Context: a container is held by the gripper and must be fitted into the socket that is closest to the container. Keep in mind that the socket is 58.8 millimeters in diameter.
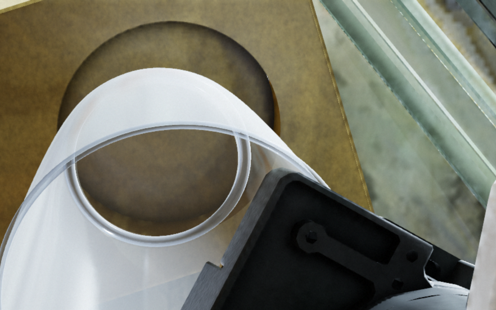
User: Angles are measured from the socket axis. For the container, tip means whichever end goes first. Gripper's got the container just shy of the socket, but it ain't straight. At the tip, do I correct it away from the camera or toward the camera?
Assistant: Away
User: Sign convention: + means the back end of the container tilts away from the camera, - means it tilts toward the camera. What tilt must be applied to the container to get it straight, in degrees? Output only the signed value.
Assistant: -2
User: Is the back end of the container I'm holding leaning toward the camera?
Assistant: No.
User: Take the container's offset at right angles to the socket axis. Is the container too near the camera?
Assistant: No
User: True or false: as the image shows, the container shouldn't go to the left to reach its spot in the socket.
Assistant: True
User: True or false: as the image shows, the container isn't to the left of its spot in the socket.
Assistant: False
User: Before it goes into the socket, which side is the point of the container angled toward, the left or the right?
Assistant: It's angled toward the right.
